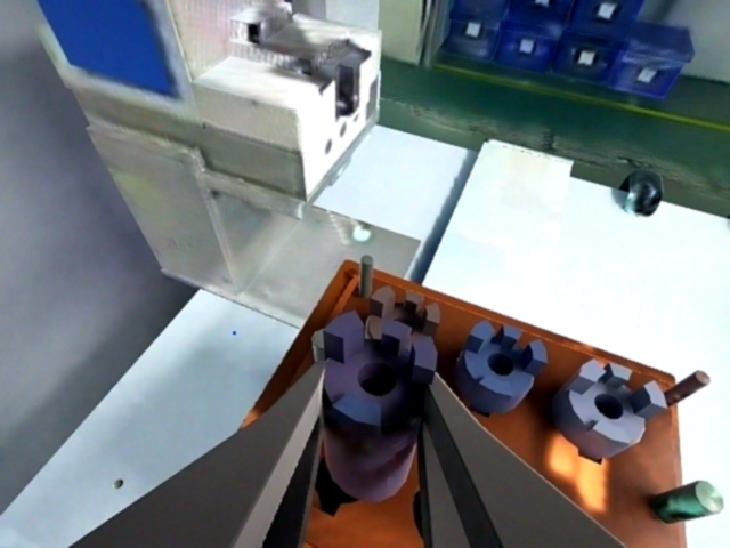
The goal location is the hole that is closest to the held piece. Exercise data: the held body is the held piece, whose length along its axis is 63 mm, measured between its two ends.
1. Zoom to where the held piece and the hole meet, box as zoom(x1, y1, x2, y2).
zoom(260, 308, 500, 548)
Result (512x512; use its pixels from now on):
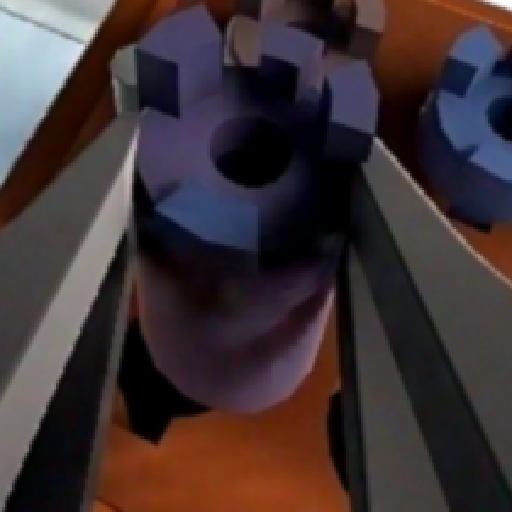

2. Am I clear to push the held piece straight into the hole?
No. Tilt the held piece's rear end 7° down in the image, pivoting on its bottom. Shift the held piece 8.7 mm left. Then push it straight in.

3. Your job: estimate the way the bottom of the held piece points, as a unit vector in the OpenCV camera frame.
[-0.02, 0.72, 0.69]

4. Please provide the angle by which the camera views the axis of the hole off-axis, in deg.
14°

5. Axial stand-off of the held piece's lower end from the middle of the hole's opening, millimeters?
Can't tell exactly from nearly end-on: roughly 1 to 18 mm. A side view would settle it.

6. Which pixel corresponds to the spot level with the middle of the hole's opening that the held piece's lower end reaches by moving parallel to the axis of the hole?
[229, 337]

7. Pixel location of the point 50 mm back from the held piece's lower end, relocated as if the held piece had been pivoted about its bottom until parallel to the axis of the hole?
[249, 202]

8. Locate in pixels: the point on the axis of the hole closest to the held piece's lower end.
[178, 316]

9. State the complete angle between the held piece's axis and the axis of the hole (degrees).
7°

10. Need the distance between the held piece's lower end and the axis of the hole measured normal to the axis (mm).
8.7 mm
